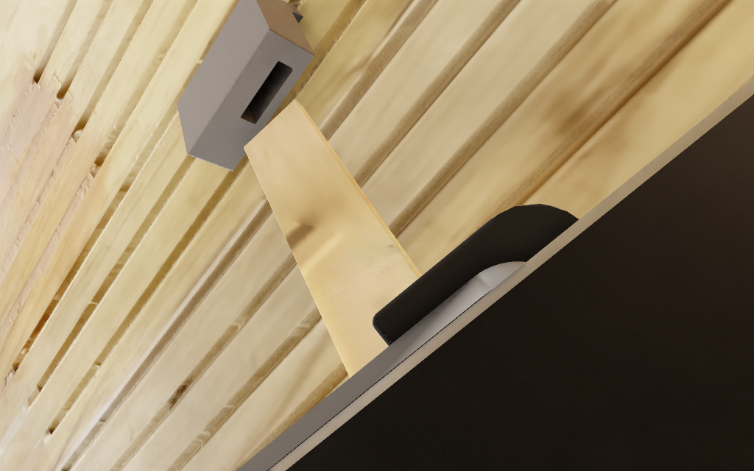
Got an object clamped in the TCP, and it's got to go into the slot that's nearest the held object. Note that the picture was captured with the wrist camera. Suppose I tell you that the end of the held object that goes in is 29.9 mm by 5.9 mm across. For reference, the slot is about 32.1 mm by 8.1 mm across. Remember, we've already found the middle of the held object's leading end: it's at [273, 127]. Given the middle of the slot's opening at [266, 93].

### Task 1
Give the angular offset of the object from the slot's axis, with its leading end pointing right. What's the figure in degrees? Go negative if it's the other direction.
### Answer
-5

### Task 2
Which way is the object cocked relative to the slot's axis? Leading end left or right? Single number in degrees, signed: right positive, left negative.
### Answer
-5

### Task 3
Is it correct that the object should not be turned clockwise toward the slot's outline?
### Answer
Yes

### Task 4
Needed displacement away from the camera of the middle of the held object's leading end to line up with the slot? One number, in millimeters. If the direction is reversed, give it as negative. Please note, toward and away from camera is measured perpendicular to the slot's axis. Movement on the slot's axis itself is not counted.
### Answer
-1

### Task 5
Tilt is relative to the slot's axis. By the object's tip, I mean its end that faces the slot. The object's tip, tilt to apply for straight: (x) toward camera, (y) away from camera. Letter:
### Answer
x

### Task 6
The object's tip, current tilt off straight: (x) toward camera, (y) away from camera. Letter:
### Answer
y

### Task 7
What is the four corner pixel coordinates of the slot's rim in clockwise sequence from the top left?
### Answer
[278, 60], [293, 69], [255, 124], [239, 117]

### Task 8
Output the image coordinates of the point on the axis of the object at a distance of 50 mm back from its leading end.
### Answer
[308, 188]

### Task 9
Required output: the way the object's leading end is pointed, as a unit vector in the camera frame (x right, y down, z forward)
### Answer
[-0.38, -0.58, 0.72]

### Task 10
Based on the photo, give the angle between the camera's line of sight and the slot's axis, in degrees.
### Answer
33°

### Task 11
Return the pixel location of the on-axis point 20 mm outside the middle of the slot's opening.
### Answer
[276, 118]

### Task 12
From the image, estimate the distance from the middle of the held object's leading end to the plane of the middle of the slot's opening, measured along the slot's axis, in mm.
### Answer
24 mm

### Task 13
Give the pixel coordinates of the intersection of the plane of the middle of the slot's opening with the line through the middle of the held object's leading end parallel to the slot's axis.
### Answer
[261, 96]
